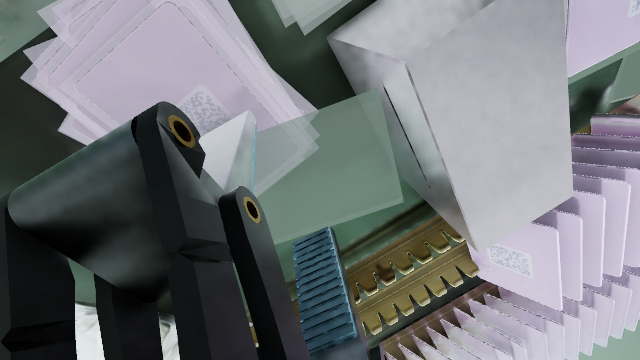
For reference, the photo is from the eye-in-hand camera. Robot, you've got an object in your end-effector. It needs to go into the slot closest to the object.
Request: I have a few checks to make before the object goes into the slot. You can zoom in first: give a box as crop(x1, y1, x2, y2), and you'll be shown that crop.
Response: crop(160, 60, 450, 350)
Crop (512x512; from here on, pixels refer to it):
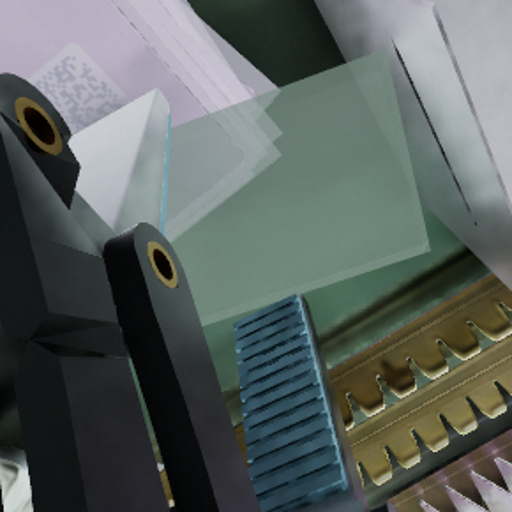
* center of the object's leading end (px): (411, 162)
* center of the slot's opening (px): (440, 146)
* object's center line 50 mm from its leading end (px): (233, 224)
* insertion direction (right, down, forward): [0.83, -0.55, -0.08]
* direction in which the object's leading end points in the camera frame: [0.94, -0.33, -0.09]
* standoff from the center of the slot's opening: 7.3 mm
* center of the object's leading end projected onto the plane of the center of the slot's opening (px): (434, 146)
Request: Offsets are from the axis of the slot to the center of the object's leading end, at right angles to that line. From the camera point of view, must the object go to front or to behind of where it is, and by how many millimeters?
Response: To front, 5.4 mm
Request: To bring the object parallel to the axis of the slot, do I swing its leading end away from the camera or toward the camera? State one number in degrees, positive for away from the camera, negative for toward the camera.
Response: 0.1
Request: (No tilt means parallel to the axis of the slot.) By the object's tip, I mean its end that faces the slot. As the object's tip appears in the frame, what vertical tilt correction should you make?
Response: Tip tilted up
